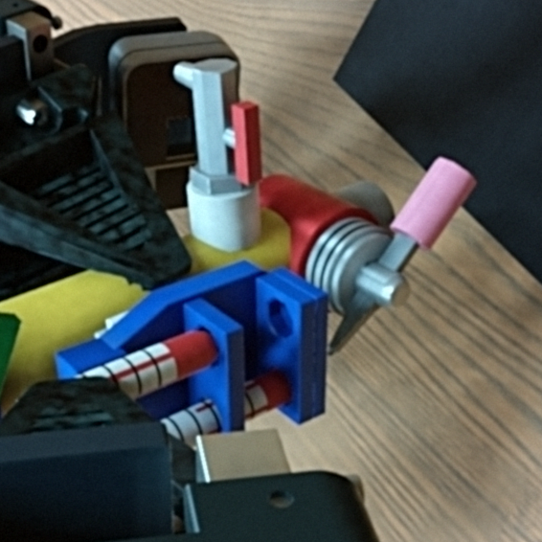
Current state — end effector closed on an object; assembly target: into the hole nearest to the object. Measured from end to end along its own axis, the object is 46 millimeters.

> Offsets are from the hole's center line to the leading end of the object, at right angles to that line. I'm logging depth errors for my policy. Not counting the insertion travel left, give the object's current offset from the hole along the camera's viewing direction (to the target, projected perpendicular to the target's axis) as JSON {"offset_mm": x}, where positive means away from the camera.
{"offset_mm": -3.0}
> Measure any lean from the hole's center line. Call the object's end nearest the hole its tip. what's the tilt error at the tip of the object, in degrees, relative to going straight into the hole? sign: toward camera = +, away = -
-3.3°
